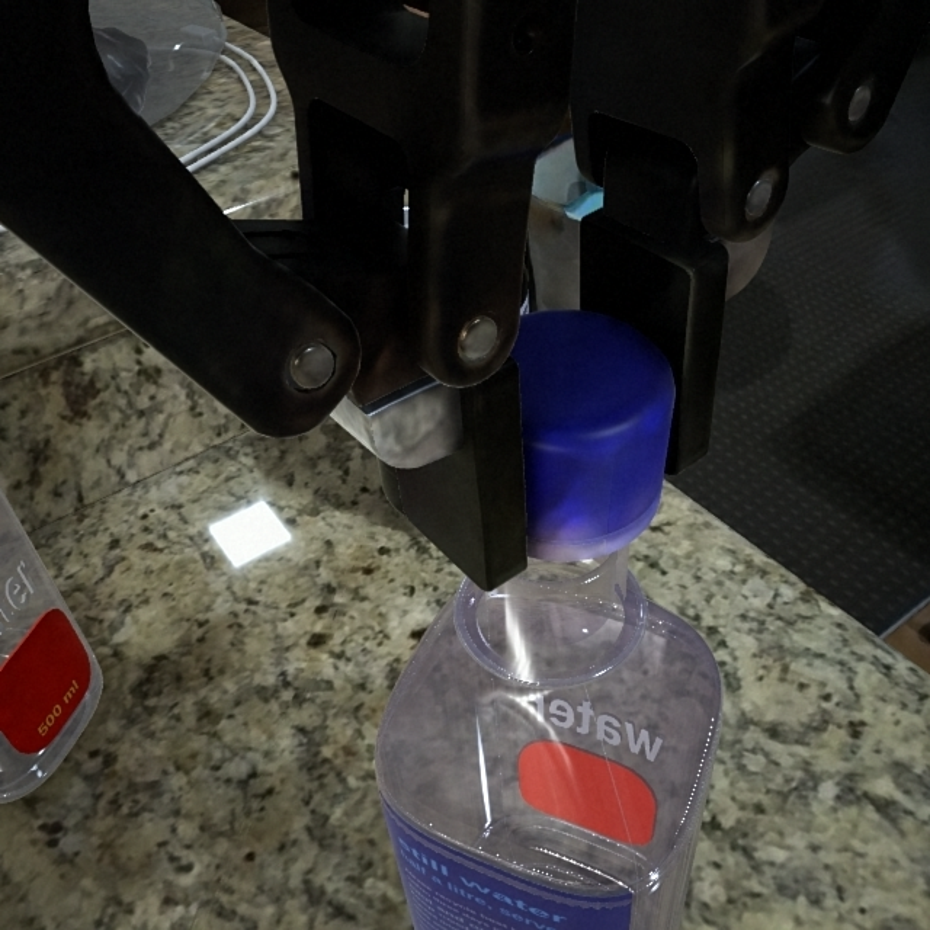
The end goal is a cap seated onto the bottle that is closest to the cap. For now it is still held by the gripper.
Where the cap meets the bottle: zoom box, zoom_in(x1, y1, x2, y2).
zoom_in(360, 270, 780, 690)
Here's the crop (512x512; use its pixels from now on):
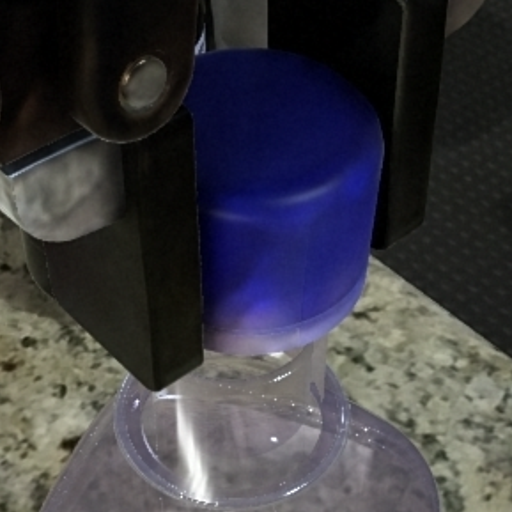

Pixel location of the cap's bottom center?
x=242, y=260

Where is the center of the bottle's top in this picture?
x=229, y=314

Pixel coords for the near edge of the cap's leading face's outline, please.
x=243, y=357

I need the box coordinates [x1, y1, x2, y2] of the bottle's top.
[132, 248, 328, 390]

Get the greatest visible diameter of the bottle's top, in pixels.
197

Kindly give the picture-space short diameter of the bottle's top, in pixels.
142

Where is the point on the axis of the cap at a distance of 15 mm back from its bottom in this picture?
x=247, y=173

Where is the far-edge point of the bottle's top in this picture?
x=229, y=247

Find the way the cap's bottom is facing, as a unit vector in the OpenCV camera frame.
[0.04, 0.69, 0.72]

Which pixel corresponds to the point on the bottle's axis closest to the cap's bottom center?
x=229, y=274

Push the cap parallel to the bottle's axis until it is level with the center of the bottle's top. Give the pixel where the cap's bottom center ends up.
x=242, y=300

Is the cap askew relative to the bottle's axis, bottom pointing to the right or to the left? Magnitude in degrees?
2 degrees left

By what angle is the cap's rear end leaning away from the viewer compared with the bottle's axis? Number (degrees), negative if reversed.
-4

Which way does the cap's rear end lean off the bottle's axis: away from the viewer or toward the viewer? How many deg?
4 degrees toward

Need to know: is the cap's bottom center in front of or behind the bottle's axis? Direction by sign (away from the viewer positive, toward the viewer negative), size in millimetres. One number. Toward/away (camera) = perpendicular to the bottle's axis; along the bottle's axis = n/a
2.5

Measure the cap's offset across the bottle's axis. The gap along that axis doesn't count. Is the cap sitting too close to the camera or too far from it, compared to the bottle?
Too far

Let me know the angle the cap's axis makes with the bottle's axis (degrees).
4
